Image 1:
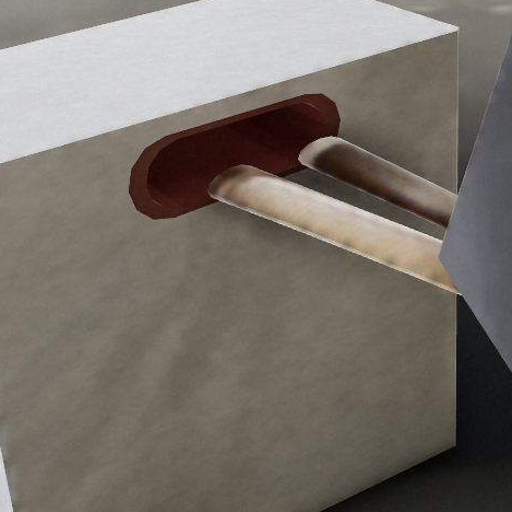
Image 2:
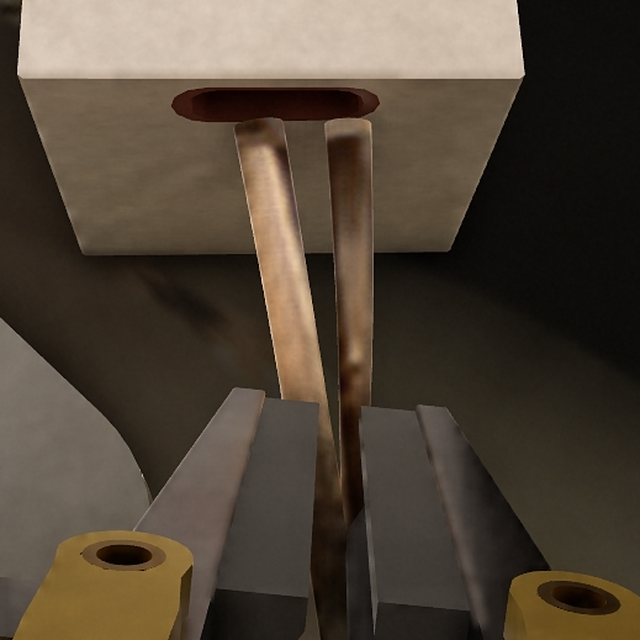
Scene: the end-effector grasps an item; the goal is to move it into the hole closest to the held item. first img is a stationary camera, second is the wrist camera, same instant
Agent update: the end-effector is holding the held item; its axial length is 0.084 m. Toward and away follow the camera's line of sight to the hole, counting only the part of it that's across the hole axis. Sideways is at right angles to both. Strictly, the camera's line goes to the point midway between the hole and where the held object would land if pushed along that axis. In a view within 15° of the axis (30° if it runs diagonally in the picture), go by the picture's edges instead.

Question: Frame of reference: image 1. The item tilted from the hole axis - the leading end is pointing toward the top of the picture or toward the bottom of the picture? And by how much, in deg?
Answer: down, 4 degrees
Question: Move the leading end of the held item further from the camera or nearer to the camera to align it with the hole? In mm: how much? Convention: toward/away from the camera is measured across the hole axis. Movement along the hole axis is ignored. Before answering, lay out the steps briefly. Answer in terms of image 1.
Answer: Image 1: leading end at (273,165), hole at (239,155)
Image 2: leading end at (301,120), hole at (275,105)
Let g be the gap along the axis, d the offset away from image 1's camera, and s the offset downward in image 1
s ≈ -1.1 mm
In image 1 it looks 4.6 mm out along the axis: 0.61 g + 0.79 d = 4.6
In image 2 it looks 2.4 mm out along the axis: 0.88 g + 0.32 d + 0.35 s = 2.4
Solving: g = 1.5 mm, d = 4.7 mm
Answer: nearer, 4.7 mm
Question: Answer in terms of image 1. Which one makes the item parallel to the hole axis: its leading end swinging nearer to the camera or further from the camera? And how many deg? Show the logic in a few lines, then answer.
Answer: Leading end at (273,165)
30 mm back along its center line: (431,233)
If it were straight, that would be at (418,247)
The difference has a component of 4.4 px further from the camera
At about 6.1 px/mm, that's 4.4 / 6.1 = 0.7 mm
Its tail end leans asin(0.7 / 30) = 1° that way, so its leading end points nearer to the camera
Answer: further, 1 degree
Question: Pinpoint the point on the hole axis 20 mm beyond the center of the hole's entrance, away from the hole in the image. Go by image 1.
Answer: (328,206)
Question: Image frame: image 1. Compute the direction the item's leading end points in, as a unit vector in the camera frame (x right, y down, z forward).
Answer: [-0.56, -0.28, 0.78]
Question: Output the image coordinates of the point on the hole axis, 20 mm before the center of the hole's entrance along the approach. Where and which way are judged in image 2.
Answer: (278,221)
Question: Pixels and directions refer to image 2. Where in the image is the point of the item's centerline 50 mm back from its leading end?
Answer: (334,424)
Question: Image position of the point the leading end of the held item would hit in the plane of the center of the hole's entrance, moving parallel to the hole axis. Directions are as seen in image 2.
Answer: (301,111)
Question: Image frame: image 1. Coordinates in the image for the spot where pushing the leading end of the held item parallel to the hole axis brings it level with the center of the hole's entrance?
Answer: (266,161)
